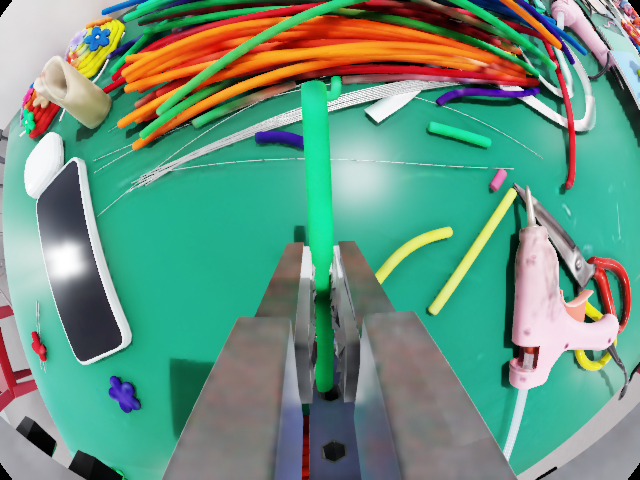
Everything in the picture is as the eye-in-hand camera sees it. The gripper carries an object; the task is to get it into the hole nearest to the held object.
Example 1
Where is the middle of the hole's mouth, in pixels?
[330, 392]

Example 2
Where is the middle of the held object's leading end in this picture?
[323, 388]

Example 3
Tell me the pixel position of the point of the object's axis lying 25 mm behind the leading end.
[321, 331]

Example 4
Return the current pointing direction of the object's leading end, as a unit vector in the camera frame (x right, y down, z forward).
[0.03, 0.96, 0.28]

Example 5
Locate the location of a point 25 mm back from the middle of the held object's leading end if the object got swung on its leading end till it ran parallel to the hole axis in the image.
[314, 335]

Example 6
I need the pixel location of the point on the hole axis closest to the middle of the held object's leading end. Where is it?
[329, 388]

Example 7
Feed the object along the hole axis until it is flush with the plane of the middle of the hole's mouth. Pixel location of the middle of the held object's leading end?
[324, 392]

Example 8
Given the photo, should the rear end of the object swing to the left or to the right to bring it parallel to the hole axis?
Left

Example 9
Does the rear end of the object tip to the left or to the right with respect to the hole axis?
Right

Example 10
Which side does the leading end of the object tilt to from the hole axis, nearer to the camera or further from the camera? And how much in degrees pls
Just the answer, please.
3° nearer

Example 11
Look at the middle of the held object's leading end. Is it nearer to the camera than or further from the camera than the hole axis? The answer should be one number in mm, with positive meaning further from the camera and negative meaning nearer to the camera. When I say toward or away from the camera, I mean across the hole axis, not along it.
+0.6

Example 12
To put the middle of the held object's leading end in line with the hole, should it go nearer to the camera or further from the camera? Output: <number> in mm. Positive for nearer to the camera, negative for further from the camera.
+0.6

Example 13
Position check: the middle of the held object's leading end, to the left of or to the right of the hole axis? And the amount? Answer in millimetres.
2.0 mm left

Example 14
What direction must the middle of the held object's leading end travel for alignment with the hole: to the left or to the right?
Right
